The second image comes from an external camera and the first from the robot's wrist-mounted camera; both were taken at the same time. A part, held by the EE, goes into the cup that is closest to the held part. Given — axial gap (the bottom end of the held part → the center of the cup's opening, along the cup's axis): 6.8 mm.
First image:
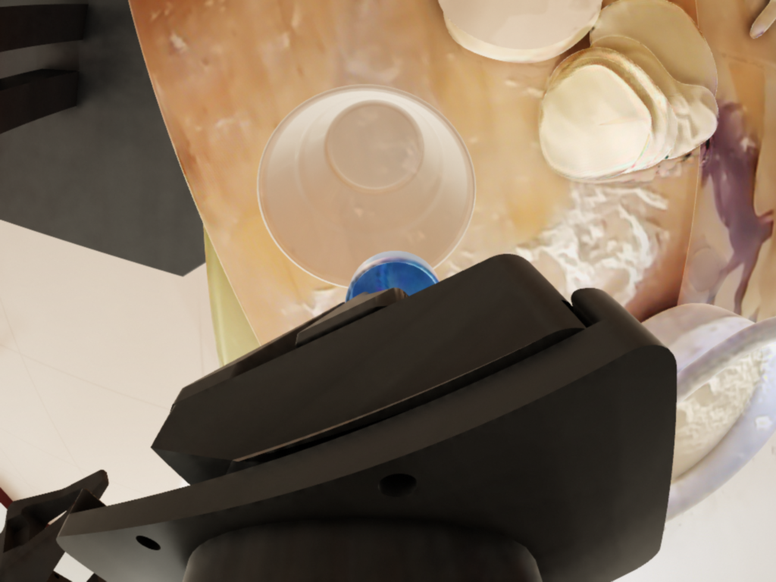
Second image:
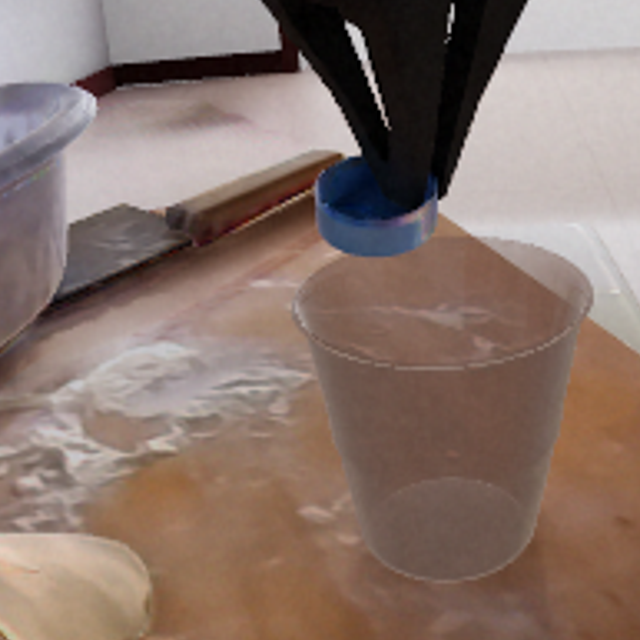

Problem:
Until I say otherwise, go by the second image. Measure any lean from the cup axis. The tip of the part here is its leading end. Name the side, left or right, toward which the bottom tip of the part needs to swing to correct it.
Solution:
right
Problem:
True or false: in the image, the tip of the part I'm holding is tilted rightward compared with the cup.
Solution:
False
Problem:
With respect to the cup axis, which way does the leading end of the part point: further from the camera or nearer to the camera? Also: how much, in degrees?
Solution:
Further, 15.6 degrees
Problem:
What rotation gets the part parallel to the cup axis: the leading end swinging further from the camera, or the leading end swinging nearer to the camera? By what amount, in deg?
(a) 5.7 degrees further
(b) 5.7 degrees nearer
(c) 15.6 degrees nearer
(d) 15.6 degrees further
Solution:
c
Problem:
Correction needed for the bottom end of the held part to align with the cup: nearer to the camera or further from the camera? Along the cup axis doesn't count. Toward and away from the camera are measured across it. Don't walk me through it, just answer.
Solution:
Nearer
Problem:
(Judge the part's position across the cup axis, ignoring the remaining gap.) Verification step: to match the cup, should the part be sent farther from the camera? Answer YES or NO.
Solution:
NO
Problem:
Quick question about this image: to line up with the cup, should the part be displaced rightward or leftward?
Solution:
It should be displaced rightward.
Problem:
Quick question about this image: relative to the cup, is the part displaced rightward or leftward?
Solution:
It's displaced leftward.
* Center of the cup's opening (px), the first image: x=364, y=196
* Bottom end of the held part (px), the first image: x=395, y=296
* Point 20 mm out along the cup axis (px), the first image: x=360, y=220
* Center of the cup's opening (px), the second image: x=441, y=290
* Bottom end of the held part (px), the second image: x=377, y=222
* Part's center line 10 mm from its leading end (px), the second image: x=376, y=192
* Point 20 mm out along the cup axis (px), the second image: x=438, y=213
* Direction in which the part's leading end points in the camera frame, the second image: [0.09, 0.84, 0.54]
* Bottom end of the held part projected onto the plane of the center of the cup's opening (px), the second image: x=378, y=245
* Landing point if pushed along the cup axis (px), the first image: x=395, y=285
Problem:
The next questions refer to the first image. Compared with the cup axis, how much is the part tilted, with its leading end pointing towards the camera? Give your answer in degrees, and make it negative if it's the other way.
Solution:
-15.8
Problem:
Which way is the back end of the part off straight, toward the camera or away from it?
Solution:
Toward the camera, by 15.8°.
